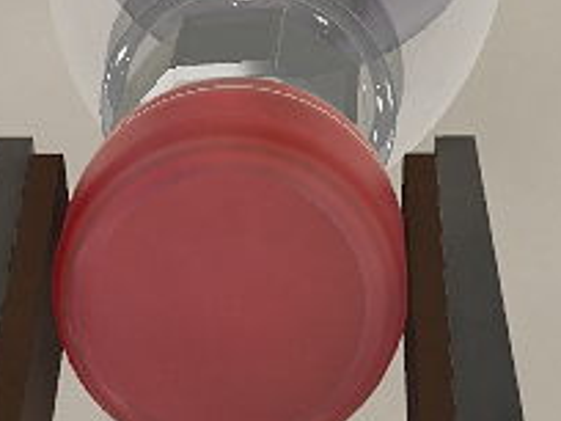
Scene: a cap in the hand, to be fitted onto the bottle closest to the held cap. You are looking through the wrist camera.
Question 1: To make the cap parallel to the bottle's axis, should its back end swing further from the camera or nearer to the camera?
further
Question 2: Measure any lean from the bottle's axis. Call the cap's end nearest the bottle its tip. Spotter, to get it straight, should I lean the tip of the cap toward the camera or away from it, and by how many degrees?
Toward the camera, 9°
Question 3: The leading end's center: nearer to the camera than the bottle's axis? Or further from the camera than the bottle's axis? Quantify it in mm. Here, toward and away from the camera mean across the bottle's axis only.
further, 3 mm
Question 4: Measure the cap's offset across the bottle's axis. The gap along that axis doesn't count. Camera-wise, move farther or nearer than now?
Nearer
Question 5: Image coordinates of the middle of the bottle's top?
(237, 180)
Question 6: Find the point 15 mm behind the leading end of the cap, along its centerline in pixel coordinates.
(229, 293)
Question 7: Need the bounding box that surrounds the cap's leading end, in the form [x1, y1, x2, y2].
[74, 75, 399, 388]
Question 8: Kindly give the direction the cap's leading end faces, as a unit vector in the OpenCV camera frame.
[0.00, -0.14, 0.99]
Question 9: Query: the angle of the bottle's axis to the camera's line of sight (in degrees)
27°
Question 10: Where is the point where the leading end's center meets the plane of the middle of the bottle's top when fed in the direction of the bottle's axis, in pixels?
(240, 211)
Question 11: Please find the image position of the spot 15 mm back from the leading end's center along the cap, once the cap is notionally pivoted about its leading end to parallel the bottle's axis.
(223, 315)
